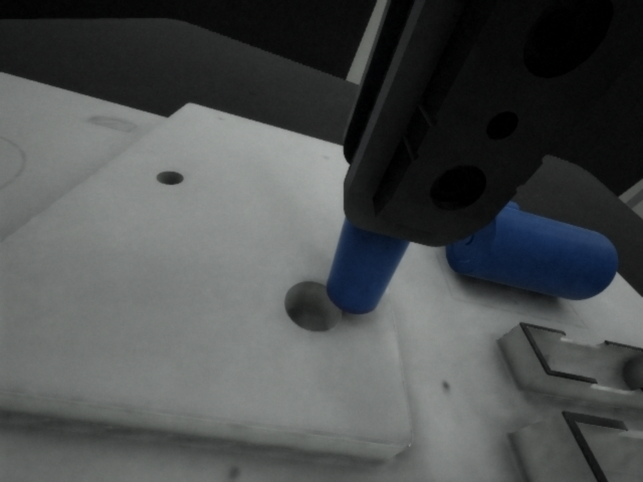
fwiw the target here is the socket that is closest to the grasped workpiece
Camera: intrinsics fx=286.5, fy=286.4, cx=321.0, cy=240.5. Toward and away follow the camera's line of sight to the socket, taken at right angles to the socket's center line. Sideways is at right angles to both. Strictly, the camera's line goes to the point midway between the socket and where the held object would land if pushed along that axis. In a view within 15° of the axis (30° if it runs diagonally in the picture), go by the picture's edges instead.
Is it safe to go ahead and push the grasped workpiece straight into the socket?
Not yet. Tilt the grasped workpiece's top 5° to the right and 3° further from the camera, pivoting on its lower end. Shift the grasped workpiece 8.4 mm to the left and 7.0 mm nearer to the camera. Then guide it straight in.
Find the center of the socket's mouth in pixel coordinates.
(314, 304)
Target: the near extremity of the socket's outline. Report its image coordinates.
(301, 327)
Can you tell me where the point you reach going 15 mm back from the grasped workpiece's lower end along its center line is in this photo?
(366, 255)
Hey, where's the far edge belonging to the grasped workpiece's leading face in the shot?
(360, 273)
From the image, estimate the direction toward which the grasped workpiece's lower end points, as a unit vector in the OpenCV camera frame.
[-0.16, 0.73, 0.66]
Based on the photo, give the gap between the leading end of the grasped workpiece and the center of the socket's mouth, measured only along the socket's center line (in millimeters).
4.6
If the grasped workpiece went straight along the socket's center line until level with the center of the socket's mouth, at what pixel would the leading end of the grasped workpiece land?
(347, 300)
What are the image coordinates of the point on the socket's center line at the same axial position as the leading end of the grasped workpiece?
(318, 294)
